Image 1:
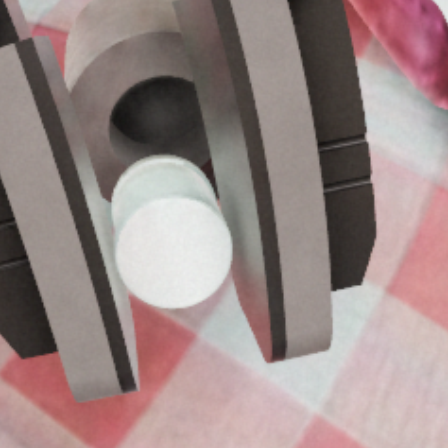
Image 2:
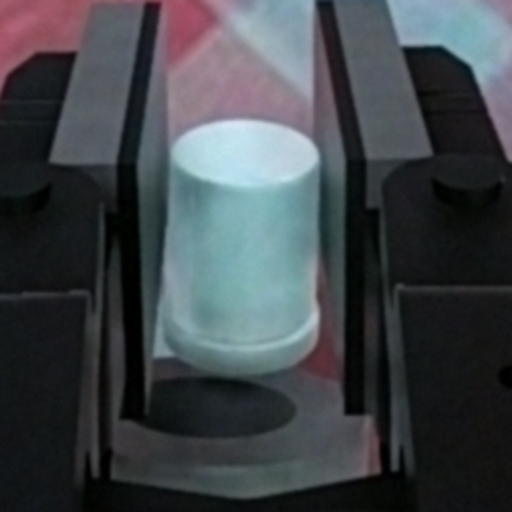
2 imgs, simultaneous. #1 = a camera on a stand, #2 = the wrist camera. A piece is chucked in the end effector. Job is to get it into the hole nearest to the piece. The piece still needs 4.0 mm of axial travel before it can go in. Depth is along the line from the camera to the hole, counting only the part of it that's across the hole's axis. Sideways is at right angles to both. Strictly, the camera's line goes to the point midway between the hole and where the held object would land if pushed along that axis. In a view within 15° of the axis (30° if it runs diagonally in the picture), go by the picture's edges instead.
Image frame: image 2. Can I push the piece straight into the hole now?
No. Tilt the piece's tail end 16 degrees further from the camera, pivoting on its leading end. Shift the piece 3 mm to the left and 9 mm nearer to the camera. Then guide it straight in.
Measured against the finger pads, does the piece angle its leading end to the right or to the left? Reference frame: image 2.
Left
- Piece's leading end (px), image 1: (163, 205)
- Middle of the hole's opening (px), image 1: (165, 130)
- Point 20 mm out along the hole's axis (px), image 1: (186, 208)
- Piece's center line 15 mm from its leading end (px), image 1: (171, 243)
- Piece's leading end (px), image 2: (239, 331)
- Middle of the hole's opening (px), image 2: (207, 406)
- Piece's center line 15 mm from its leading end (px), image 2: (244, 188)
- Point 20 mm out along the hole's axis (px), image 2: (218, 183)
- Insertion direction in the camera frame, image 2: [-0.05, 1.00, 0.03]
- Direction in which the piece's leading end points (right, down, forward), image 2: [-0.03, 0.95, 0.30]
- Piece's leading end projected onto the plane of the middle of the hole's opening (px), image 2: (237, 372)
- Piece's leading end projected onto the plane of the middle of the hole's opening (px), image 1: (160, 191)
